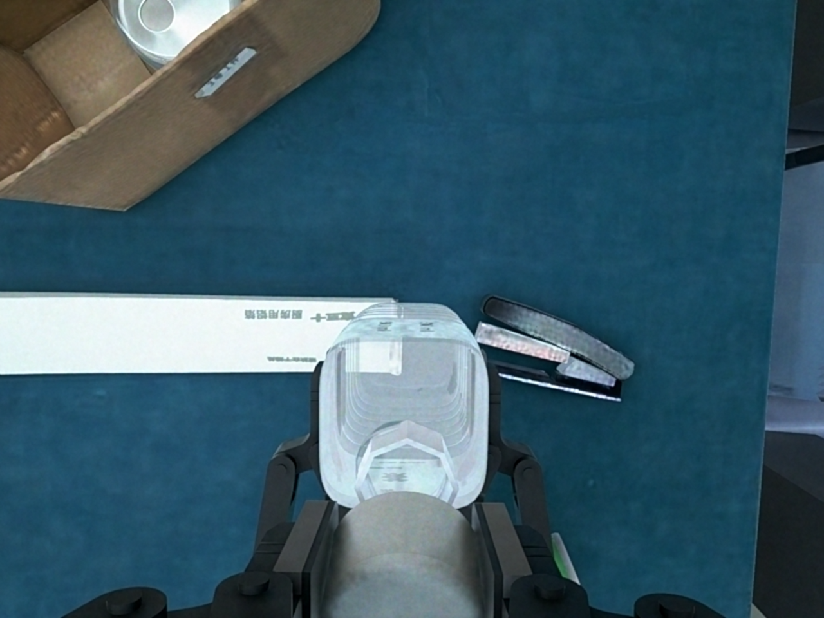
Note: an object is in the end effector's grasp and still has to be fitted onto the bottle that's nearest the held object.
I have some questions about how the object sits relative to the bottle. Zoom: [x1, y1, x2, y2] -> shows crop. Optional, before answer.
[250, 358, 510, 618]
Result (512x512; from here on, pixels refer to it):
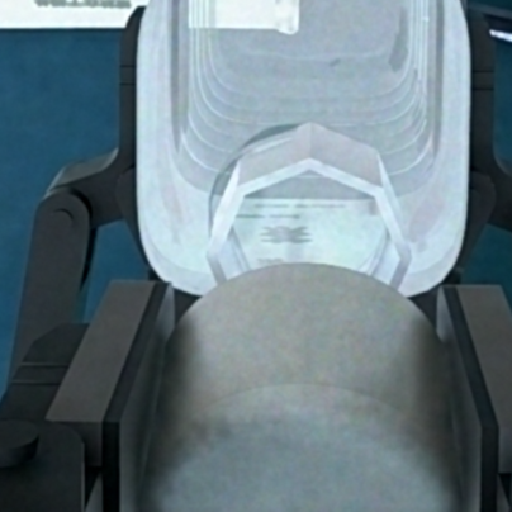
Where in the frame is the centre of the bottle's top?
(308, 259)
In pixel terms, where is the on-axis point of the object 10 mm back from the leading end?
(303, 451)
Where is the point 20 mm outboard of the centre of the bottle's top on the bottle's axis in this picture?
(307, 323)
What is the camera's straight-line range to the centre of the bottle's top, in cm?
17.6 cm
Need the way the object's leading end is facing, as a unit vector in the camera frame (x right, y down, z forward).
[0.01, -0.33, 0.94]
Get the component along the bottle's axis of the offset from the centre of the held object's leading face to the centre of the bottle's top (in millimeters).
25
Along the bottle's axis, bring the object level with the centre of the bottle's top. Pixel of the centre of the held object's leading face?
(307, 296)
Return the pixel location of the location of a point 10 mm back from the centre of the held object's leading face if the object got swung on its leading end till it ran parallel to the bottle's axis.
(303, 431)
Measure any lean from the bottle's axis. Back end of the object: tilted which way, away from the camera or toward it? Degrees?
Away from the camera, 13.4°
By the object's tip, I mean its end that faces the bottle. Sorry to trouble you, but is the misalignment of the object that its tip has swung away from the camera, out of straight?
No
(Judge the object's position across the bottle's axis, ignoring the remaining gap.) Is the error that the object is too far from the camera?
Yes
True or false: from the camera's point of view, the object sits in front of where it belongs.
False
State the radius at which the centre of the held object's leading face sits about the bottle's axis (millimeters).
5
